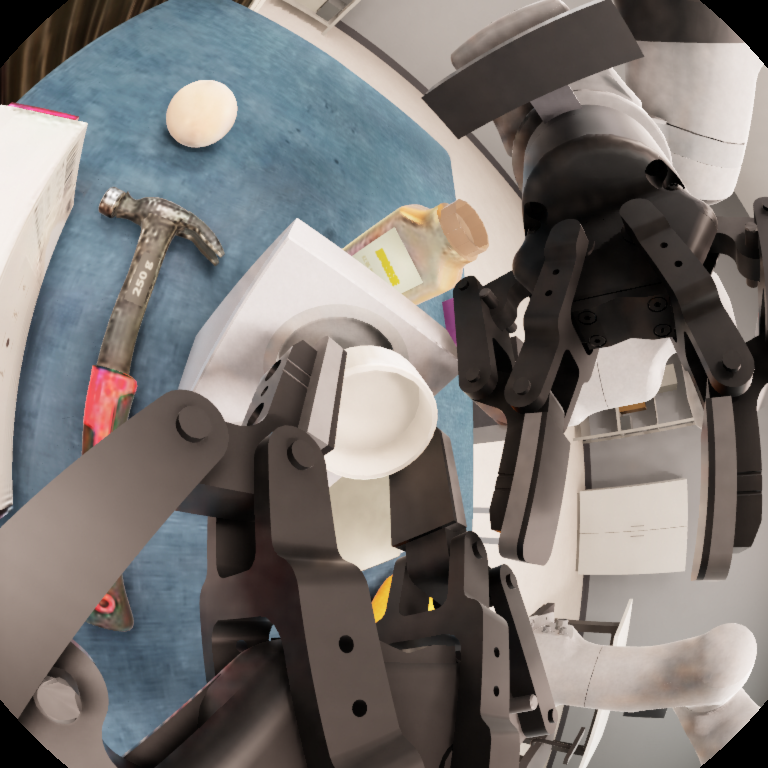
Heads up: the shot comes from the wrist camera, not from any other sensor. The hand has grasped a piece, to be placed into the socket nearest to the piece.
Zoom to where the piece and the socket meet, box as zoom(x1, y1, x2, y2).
zoom(230, 250, 500, 520)
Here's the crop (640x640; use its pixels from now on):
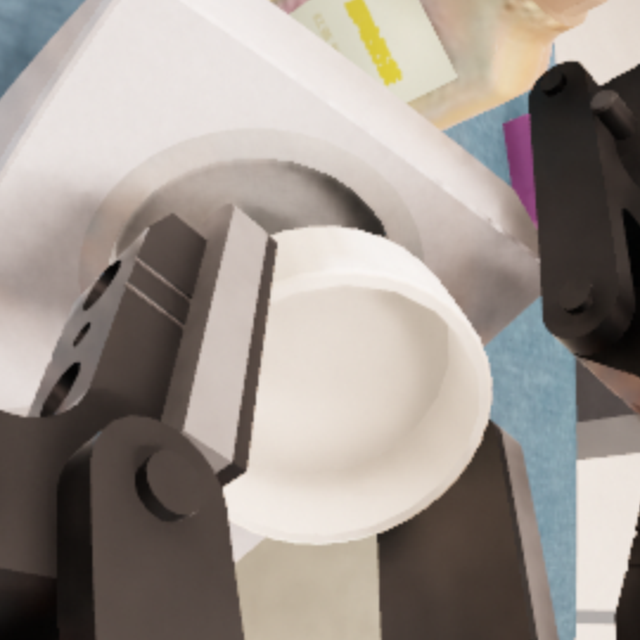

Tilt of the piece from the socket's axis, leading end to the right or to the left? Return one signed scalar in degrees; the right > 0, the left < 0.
-4

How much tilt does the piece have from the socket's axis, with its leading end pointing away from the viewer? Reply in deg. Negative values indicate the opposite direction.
11

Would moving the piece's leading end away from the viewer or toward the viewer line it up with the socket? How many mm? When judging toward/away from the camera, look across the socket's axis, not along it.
toward, 1.0 mm

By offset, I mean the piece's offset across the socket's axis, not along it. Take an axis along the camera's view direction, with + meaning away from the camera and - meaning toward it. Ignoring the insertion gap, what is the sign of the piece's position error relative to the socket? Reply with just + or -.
+
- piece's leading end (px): (316, 360)
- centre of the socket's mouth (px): (252, 288)
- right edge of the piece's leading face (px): (457, 340)
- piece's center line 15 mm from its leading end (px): (334, 420)
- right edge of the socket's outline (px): (396, 274)
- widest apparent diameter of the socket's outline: 287 px
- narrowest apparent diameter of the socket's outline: 234 px
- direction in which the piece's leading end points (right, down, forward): [-0.20, -0.45, 0.87]
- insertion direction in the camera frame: [-0.14, -0.62, 0.77]
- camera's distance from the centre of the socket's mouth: 12.5 cm
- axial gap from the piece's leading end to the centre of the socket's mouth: 16.7 mm
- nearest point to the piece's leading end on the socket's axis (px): (256, 360)
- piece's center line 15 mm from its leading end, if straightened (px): (327, 438)
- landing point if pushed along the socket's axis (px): (306, 288)
